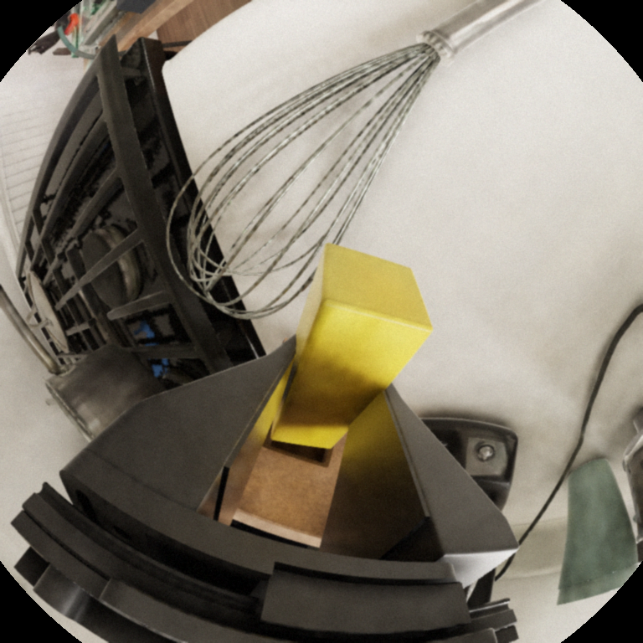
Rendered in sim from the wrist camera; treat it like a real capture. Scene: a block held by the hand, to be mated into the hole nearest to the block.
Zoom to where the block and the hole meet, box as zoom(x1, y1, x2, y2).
zoom(100, 180, 460, 540)
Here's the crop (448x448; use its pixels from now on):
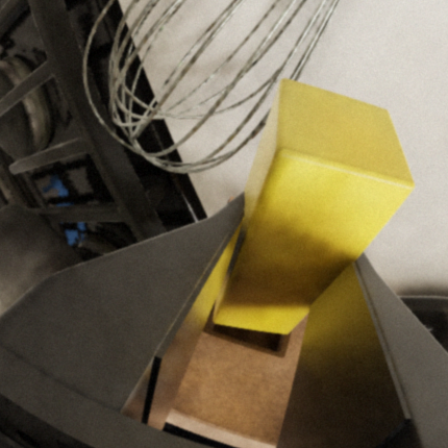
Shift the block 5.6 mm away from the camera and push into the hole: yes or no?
No. Swing the block's rear end 7.0 degrees left and 6.6 degrees away from the camera, pivoting on its leading end. Roll it 13.7 degrees clockwise, as seen from its rear end. Then make that move, and slide it straight in.
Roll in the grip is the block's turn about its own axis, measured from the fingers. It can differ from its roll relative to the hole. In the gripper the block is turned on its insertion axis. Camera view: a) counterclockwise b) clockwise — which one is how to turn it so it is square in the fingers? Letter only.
b
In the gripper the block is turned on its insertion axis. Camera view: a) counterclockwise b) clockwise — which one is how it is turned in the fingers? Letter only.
a
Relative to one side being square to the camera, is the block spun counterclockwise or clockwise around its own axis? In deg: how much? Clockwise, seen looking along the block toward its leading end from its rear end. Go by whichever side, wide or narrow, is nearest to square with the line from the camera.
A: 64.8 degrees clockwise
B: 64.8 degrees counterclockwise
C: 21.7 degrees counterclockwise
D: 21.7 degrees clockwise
C
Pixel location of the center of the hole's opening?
x=253, y=311
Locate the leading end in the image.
x=253, y=297
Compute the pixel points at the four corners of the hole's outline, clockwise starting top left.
x=229, y=273, x=296, y=294, x=280, y=352, x=205, y=327
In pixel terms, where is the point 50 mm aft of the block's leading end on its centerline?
x=296, y=219
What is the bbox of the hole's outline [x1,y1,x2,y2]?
[205, 273, 296, 352]
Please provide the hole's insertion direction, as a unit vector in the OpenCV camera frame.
[-0.18, 0.79, 0.59]
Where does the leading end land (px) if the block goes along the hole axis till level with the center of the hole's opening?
x=247, y=321
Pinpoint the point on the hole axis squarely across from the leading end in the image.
x=259, y=287
